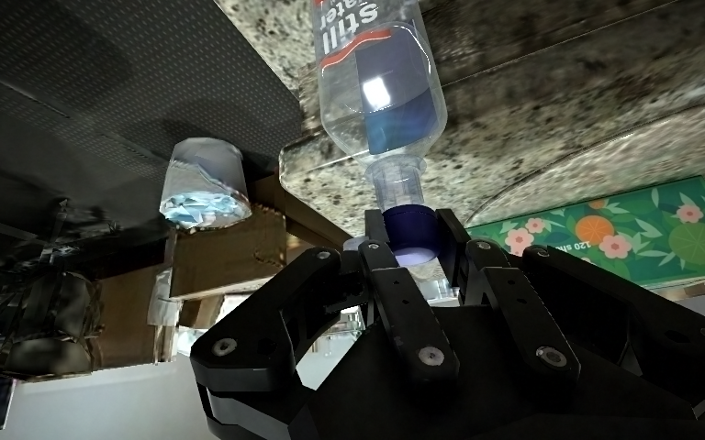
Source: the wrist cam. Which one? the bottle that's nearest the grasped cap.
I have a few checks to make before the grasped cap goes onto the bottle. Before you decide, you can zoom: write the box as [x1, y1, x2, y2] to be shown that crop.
[360, 190, 460, 290]
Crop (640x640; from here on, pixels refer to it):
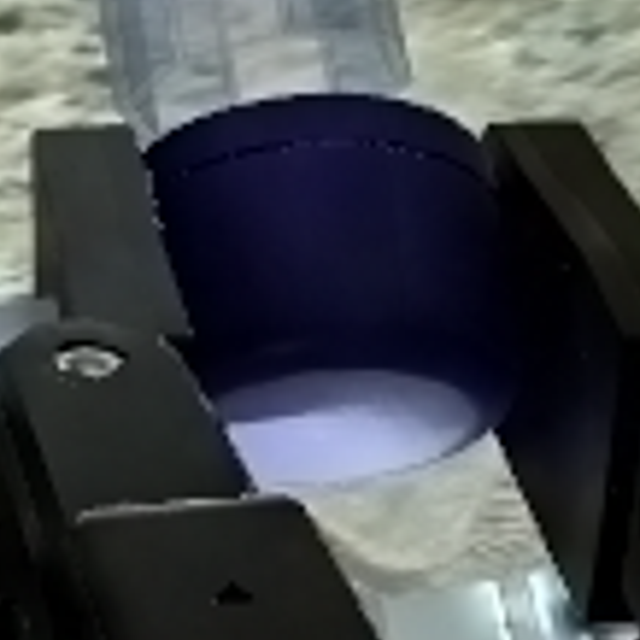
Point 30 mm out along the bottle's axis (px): (331, 463)
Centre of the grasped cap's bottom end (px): (302, 187)

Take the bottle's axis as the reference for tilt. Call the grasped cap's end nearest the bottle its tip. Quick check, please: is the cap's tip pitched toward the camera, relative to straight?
No
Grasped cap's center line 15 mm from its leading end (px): (319, 361)
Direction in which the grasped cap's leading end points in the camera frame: [-0.01, -0.88, 0.48]

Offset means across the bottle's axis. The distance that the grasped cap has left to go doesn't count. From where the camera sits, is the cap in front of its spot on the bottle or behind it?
behind

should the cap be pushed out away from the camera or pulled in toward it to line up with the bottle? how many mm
pulled in toward the camera, 2.7 mm
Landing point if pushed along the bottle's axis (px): (287, 105)
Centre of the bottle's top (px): (264, 96)

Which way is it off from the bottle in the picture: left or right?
Right
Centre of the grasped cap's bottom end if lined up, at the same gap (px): (279, 178)

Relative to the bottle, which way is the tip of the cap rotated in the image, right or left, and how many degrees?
Right, 4 degrees

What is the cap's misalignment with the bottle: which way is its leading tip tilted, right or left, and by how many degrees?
Right, 4 degrees
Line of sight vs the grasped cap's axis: 62°
